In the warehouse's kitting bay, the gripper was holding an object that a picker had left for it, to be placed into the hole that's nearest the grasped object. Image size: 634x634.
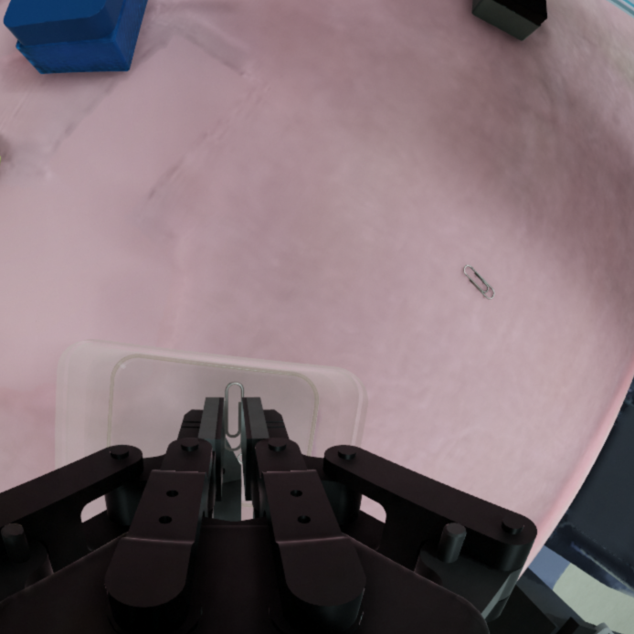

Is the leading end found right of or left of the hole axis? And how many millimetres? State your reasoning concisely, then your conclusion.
Leading end at [233, 451], hole at [207, 470]
Gap along the axis ≈ 8.4 mm
Pushed straight in, it lands at [232, 470]
Its miss has a component of 25.6 px right
Scale that way ≈ 2.57 px/mm
Offset = 25.6 / 2.57 = 10.0 mm
So: right, 10.0 mm
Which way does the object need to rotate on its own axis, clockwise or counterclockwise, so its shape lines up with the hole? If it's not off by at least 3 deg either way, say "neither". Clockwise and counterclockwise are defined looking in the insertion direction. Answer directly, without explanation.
clockwise
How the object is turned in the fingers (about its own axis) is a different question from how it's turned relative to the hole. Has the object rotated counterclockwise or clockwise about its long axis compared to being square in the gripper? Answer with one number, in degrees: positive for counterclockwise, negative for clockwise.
7
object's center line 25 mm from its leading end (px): [233, 390]
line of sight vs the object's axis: 62 deg
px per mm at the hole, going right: 2.6
